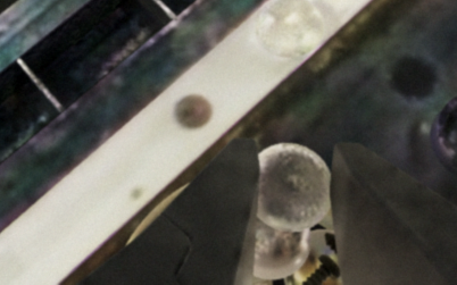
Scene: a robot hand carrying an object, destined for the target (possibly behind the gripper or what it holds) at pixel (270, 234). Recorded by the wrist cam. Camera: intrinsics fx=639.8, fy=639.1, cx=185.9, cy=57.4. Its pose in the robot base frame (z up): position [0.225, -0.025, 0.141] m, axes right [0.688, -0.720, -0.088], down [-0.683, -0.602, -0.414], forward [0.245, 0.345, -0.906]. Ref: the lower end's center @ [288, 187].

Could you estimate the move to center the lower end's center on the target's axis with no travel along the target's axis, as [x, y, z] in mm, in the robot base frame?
[-7.3, -2.3, 0.0]
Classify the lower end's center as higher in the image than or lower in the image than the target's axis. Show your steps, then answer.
Lower end at [288, 187], target at [270, 234]
Gap along the axis ≈ 8.5 mm
Pushed straight on, it lands at [286, 197]
Its miss has a component of 36.5 px up in the image
Scale that way ≈ 5.34 px/mm
Offset = 36.5 / 5.34 = 6.8 mm
Answer: higher
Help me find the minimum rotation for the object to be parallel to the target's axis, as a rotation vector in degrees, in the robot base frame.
[-6, 0, 0]
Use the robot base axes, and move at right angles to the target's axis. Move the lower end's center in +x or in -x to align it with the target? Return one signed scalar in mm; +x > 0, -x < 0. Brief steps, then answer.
Move right ≈ -3.4 mm, along [0.69, -0.72, 0.00]
Move down in the image ≈ 6.8 mm, along [-0.72, -0.69, 0.00]
x: -3.4 × 0.69 + 6.8 × -0.72 = -7.2 mm
Answer: -7.2
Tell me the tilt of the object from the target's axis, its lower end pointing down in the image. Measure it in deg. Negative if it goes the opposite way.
-4
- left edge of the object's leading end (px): [244, 187]
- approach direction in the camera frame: [0.09, 0.41, 0.91]
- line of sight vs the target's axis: 9 degrees
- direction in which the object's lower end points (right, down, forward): [0.02, 0.36, 0.93]
